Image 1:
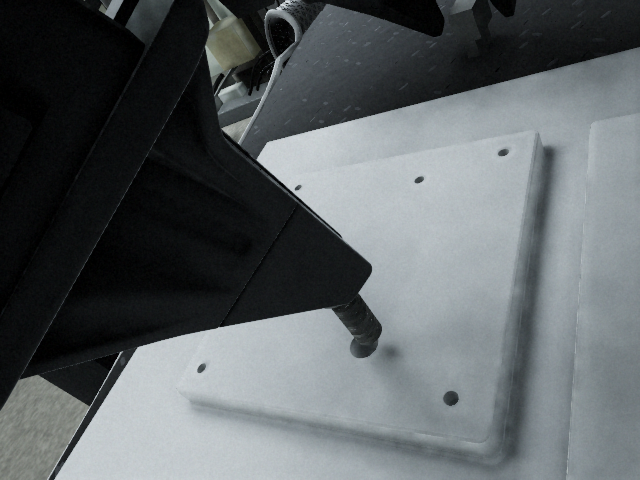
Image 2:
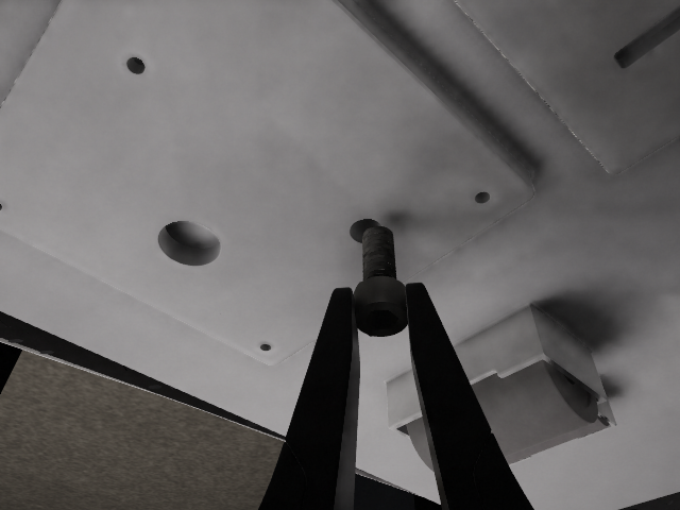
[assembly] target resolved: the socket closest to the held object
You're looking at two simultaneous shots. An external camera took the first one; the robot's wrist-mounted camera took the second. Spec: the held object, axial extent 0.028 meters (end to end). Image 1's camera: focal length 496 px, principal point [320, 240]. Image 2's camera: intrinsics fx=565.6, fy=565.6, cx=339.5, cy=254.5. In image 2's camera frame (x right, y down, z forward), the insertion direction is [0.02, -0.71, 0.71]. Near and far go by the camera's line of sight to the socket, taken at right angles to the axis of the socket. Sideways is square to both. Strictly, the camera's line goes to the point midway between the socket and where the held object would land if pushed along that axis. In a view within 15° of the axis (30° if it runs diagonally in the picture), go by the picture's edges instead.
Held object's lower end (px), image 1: [369, 333]
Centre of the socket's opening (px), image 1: [363, 344]
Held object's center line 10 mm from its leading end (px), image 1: [353, 312]
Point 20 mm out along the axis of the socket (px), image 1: [331, 304]
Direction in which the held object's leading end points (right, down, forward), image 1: [0.48, 0.66, 0.58]
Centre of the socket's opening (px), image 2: [366, 231]
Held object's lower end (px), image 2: [377, 236]
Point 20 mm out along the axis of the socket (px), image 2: [367, 286]
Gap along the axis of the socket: 5.5 mm
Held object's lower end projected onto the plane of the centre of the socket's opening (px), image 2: [377, 222]
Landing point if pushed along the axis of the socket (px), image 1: [377, 343]
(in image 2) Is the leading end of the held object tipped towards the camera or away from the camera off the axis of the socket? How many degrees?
Away, 1°
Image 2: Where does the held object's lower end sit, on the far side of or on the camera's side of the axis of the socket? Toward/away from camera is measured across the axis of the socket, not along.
Camera's side
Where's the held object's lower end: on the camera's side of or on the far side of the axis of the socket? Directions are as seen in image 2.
Camera's side
